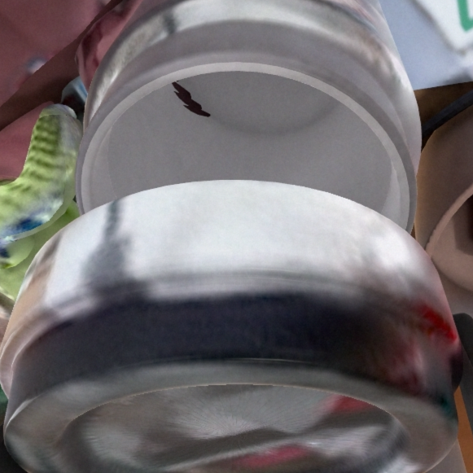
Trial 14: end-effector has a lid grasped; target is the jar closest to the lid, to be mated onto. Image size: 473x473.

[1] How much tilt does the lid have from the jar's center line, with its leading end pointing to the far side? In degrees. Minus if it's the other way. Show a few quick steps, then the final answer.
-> Leading end at (235, 328)
20 mm back along its center line: (235, 419)
If it were straight, that would be at (225, 413)
The difference has a component of 6.1 px to the far side
At about 2.71 px/mm, that's 6.1 / 2.71 = 2.3 mm
Its tail end leans asin(2.3 / 20) = 7° that way, so its leading end points to the near side
Answer: -7
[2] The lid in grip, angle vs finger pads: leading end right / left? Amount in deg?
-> 0 deg
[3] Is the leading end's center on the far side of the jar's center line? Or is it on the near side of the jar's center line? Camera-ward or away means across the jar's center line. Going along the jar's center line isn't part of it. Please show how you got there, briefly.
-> Leading end at (235, 328), jar at (243, 222)
Gap along the axis ≈ 25.8 mm
Pushed straight on, it lands at (244, 247)
Its miss has a component of 24.7 px to the far side
Scale that way ≈ 3.08 px/mm
Offset = 24.7 / 3.08 = 8.0 mm
Answer: far side
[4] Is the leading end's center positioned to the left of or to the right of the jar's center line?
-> right
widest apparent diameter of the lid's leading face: 417 px
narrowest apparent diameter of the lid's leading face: 232 px
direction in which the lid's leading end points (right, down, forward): [-0.03, -0.77, 0.64]
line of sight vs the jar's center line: 40 deg
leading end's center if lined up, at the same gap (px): (234, 302)
